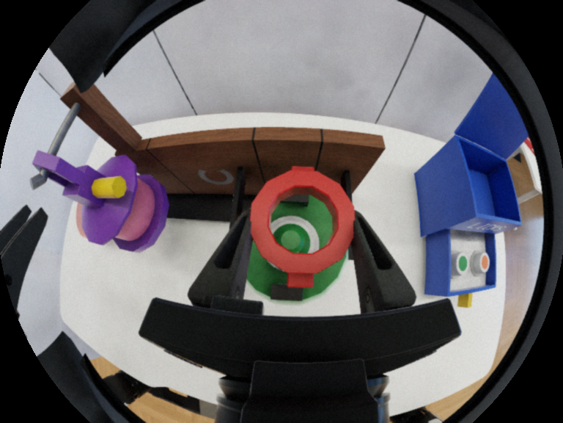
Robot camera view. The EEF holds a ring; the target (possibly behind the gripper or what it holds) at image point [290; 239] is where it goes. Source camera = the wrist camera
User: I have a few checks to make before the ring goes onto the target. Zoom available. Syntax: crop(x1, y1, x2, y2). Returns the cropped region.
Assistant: crop(190, 130, 390, 330)
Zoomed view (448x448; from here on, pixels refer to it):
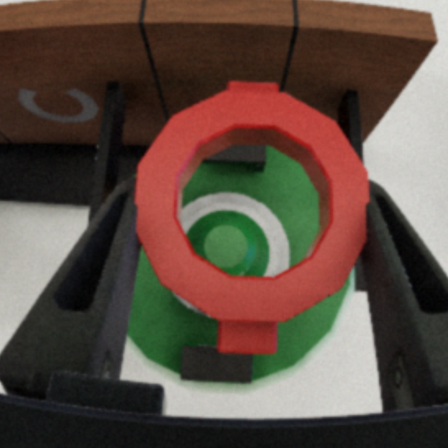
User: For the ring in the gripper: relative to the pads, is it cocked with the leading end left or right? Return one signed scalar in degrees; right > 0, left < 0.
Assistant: -1
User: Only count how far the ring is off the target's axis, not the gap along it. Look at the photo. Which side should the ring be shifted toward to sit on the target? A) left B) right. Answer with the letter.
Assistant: A
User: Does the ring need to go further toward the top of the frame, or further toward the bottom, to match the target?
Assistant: Further toward the bottom
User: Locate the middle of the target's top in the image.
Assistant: (225, 246)
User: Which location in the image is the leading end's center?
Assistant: (250, 210)
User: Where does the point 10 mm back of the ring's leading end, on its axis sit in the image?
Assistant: (253, 202)
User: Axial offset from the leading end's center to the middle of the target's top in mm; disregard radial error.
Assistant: Hard to tell from nearly end-on: about 5 to 21 mm. A side view would help.
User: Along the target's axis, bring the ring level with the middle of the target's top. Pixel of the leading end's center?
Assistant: (247, 223)
